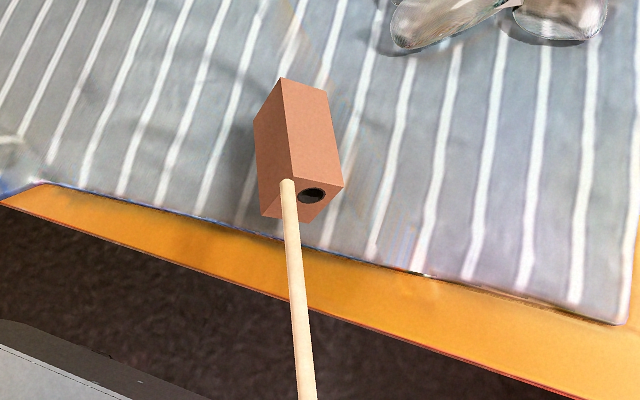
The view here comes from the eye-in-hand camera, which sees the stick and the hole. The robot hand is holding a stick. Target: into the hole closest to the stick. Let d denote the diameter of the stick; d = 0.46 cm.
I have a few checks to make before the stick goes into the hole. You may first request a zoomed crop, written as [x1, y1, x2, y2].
[210, 70, 380, 240]
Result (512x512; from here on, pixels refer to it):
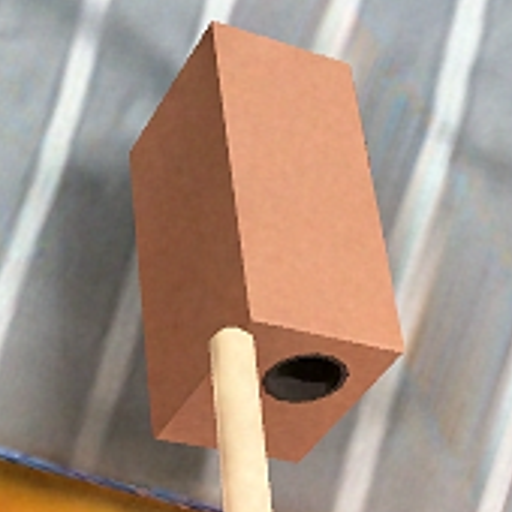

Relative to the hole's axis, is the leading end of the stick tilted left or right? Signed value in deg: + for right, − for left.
1

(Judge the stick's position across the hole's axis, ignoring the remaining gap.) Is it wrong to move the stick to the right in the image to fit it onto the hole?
No

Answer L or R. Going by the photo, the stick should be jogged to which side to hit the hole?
R

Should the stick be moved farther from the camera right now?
Yes

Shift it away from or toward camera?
Away
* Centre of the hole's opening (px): (305, 378)
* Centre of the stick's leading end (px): (230, 334)
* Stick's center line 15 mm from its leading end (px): (242, 455)
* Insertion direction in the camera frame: [-0.13, -0.83, 0.54]
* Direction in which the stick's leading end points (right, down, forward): [-0.11, -0.83, 0.55]
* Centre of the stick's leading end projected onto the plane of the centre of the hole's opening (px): (225, 290)
